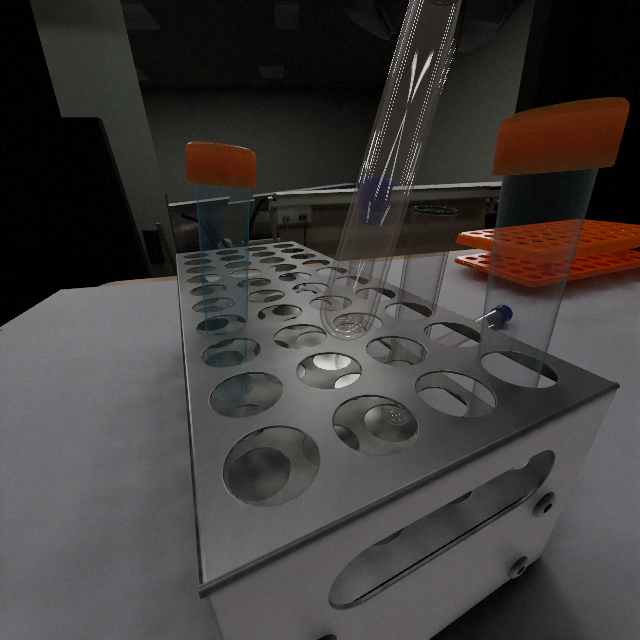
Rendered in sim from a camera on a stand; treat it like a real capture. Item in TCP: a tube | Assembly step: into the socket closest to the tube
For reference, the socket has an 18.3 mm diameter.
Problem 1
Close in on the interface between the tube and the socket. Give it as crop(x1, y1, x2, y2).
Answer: crop(130, 140, 410, 420)
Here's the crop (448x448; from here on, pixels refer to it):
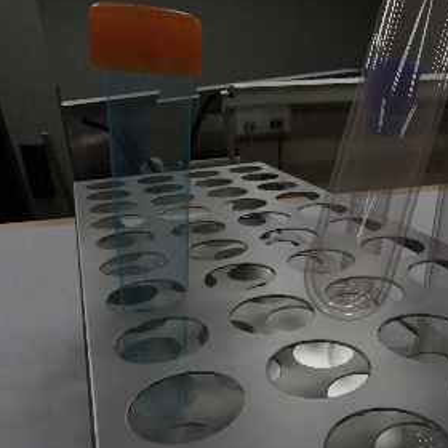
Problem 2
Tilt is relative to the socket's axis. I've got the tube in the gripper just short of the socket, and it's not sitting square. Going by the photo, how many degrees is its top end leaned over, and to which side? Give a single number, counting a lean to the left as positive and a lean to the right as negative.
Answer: -17°
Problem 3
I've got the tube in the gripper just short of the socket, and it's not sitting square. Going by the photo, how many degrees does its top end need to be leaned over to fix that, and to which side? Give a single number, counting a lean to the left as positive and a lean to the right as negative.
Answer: 17°
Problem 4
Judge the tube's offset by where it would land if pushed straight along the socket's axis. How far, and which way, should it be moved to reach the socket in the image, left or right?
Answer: 3.1 mm left
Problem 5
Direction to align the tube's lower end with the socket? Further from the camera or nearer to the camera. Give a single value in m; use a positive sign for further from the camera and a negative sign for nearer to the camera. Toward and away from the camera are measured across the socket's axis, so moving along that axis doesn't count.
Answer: -0.0007
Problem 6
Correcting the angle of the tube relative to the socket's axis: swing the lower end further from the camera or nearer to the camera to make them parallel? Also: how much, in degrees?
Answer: further, 24 degrees
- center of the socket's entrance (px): (318, 366)
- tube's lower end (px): (335, 318)
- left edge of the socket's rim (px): (267, 367)
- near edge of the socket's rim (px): (317, 399)
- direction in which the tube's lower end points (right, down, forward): [-0.28, 0.96, 0.04]
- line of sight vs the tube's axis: 85 degrees
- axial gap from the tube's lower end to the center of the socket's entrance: 0.0093 m
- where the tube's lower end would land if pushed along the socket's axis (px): (335, 364)
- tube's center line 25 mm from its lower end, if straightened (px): (333, 172)
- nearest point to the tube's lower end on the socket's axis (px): (317, 321)
